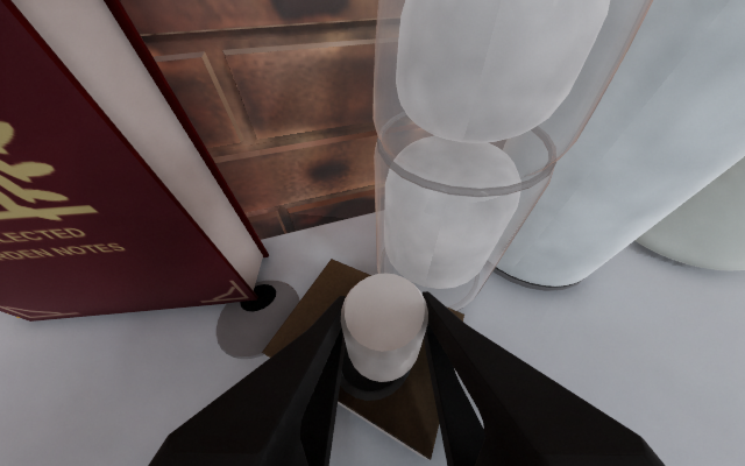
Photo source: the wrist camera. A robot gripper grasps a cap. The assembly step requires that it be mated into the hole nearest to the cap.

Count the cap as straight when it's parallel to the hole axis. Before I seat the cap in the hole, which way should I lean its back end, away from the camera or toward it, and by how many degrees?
Toward the camera, by 4 degrees.
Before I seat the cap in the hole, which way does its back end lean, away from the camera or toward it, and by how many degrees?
Away from the camera, by 4 degrees.
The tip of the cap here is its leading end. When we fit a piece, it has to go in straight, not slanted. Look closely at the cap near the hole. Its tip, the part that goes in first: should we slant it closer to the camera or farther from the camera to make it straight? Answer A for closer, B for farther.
B
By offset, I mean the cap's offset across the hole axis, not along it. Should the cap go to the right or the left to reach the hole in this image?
The left
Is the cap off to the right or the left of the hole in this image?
The right
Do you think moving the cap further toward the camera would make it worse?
No
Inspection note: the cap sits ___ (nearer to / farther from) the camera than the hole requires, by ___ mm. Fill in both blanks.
Farther from, 2 mm
